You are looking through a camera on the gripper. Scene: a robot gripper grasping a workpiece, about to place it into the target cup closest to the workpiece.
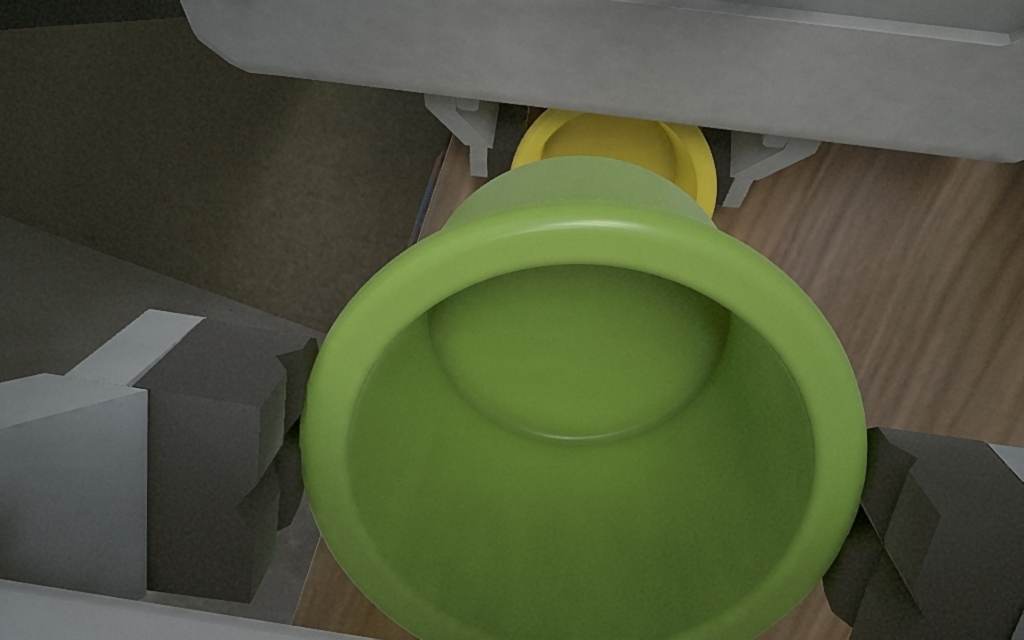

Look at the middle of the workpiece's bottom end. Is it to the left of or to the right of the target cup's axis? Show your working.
Leading end at [577, 308], target cup at [612, 193]
Gap along the axis ≈ 128.9 mm
Pushed straight in, it lands at [577, 144]
Its miss has a component of 36.4 px to the left
Scale that way ≈ 3.83 px/mm
Offset = 36.4 / 3.83 = 9.5 mm
Final answer: left

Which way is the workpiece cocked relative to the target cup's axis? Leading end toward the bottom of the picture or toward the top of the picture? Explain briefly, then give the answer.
Leading end at [577, 308]
30 mm back along its center line: [576, 438]
If it were straight, that would be at [577, 413]
The difference has a component of 25.5 px toward the bottom of the picture
At about 9.43 px/mm, that's 25.5 / 9.43 = 2.7 mm
Its back end leans asin(2.7 / 30) = 5° that way, so its leading end points toward the top of the picture
Final answer: up

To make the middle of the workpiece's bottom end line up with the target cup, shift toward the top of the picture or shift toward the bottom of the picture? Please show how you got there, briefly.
Leading end at [577, 308], target cup at [612, 193]
Gap along the axis ≈ 128.9 mm
Pushed straight in, it lands at [577, 144]
Its miss has a component of 49.0 px toward the top of the picture
Scale that way ≈ 3.81 px/mm
Offset = 49.0 / 3.81 = 12.9 mm
Final answer: down
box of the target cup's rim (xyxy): [527, 108, 697, 274]
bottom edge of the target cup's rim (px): [608, 274]
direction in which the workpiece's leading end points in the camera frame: [0.07, -0.43, 0.90]
